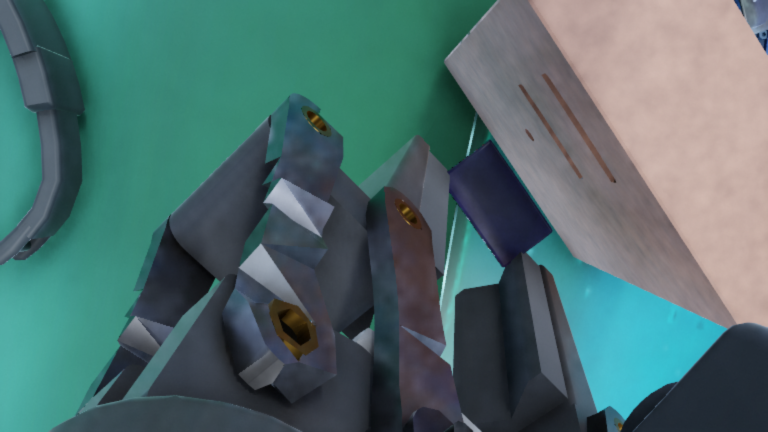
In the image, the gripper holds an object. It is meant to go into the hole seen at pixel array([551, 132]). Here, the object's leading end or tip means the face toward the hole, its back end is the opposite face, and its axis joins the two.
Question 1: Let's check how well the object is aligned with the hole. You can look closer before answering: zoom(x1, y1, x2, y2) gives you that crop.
zoom(380, 40, 680, 340)
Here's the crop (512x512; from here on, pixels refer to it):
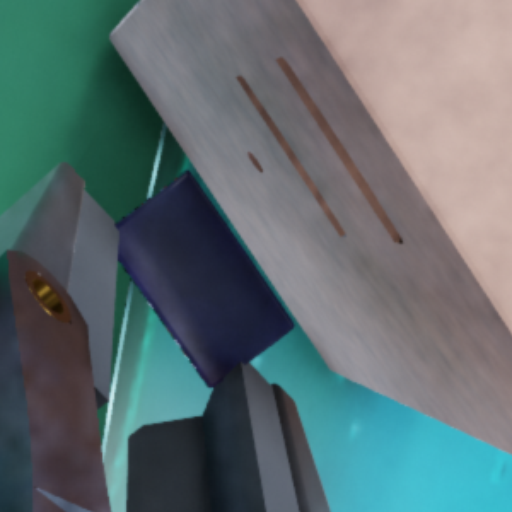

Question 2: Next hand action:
Turn the object 5° counterclockwise, as seen from its back end. Shift the object 6.9 mm up in the image and 8.1 mm farther from the camera. Then slide it straight in.

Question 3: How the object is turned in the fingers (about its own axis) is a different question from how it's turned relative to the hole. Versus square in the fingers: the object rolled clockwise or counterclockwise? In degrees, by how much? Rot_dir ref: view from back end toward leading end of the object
Counterclockwise, 2°
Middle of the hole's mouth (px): (292, 157)
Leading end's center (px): (242, 249)
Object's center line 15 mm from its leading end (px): (157, 311)
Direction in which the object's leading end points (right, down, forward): [0.81, -0.59, -0.01]
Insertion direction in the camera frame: [0.82, -0.57, -0.02]
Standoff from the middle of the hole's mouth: 15.2 mm
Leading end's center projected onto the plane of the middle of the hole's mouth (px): (331, 188)
